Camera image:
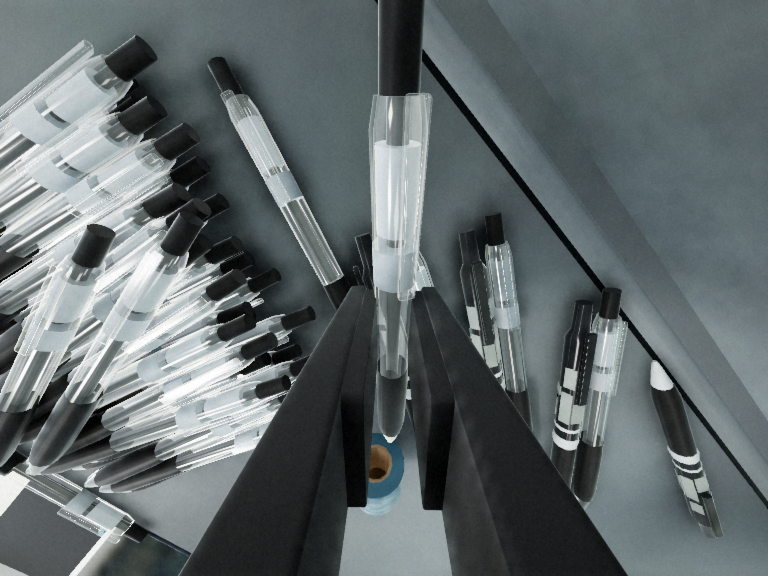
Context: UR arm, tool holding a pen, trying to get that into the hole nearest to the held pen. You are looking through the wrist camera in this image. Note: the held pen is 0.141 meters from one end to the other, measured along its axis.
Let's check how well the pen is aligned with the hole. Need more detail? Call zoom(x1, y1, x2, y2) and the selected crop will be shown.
zoom(330, 390, 440, 500)
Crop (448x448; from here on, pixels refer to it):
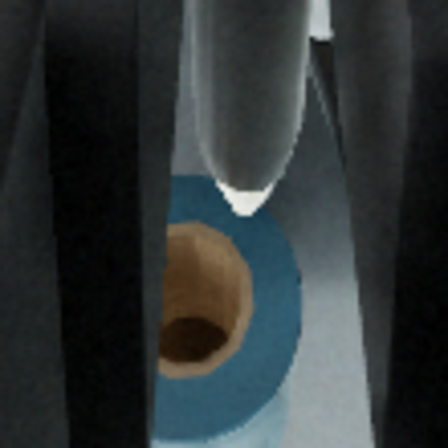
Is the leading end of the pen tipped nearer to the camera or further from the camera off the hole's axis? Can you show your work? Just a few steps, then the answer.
Leading end at [245, 205]
30 mm back along its center line: [248, 70]
If it were straight, that would be at [249, 81]
The difference has a component of 11.9 px further from the camera
At about 10.4 px/mm, that's 11.9 / 10.4 = 1.1 mm
Its tail end leans asin(1.1 / 30) = 2° that way, so its leading end points nearer to the camera
Answer: Nearer
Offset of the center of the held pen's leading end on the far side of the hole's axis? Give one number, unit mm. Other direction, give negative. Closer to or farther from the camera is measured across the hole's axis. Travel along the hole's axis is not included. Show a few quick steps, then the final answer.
Leading end at [245, 205], hole at [185, 296]
Gap along the axis ≈ 1.8 mm
Pushed straight in, it lands at [245, 211]
Its miss has a component of 83.9 px further from the camera
Scale that way ≈ 10.04 px/mm
Offset = 83.9 / 10.04 = 8.4 mm
Answer: 8.4
